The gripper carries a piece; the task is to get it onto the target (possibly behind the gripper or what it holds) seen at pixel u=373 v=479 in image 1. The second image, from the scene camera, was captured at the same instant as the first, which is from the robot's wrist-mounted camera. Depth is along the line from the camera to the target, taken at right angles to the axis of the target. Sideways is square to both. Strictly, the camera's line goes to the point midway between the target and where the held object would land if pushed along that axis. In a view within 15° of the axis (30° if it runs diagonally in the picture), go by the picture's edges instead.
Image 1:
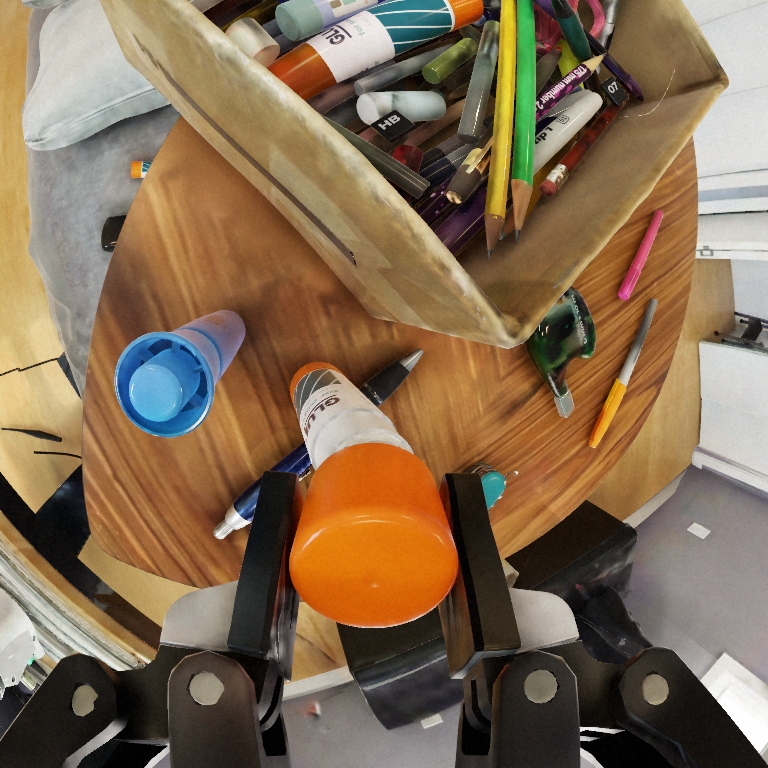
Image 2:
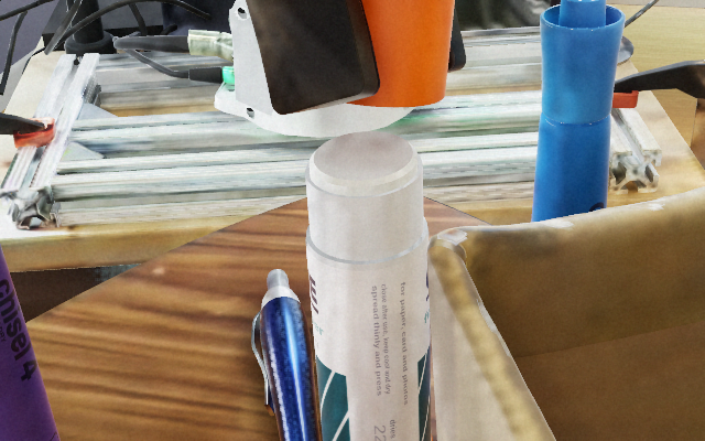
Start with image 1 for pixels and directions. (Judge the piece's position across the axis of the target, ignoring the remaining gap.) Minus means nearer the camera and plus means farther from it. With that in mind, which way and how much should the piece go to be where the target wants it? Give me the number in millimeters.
+3.4 mm
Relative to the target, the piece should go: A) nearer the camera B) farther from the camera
B
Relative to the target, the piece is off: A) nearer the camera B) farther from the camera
A
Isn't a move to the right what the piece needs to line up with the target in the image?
Yes
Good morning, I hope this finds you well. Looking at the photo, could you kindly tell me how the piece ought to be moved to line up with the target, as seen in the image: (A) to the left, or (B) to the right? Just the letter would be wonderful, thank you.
B
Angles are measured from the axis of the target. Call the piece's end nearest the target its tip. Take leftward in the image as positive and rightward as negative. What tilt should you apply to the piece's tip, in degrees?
13°
